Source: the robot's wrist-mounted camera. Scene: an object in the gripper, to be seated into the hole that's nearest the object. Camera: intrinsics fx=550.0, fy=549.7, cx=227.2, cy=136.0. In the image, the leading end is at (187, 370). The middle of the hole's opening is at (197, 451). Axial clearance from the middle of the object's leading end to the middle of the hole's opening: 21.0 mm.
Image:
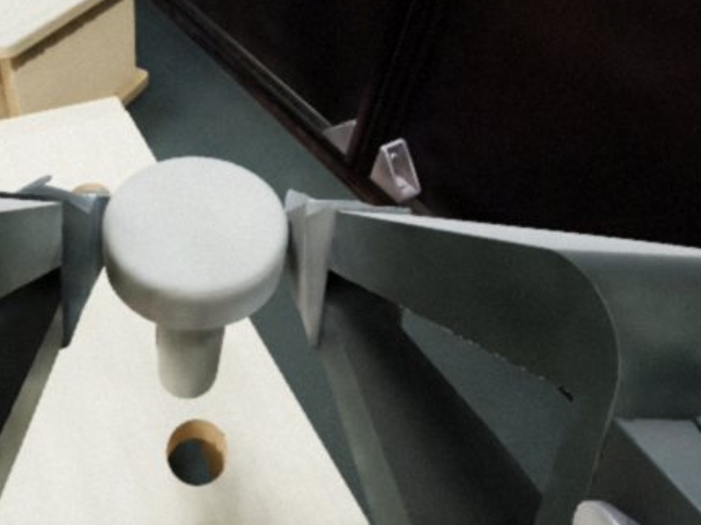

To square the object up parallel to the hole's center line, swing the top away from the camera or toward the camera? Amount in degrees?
toward, 1°

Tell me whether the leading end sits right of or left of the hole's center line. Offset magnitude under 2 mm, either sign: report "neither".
left

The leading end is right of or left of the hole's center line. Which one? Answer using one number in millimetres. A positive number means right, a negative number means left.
-4.6

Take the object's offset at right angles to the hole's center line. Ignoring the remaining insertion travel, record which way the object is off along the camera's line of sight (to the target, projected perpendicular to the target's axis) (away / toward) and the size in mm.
Away, 10.0 mm

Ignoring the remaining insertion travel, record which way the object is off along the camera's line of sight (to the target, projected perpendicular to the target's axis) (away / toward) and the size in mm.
Away, 10.0 mm

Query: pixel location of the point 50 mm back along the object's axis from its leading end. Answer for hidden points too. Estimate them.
(195, 233)

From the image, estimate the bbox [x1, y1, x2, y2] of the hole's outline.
[166, 419, 228, 485]

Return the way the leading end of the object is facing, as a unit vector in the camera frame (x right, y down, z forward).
[-0.08, 0.77, 0.63]

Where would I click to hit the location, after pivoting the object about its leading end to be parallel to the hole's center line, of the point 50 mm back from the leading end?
(199, 237)

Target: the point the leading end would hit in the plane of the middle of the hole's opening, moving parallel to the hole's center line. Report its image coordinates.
(184, 408)
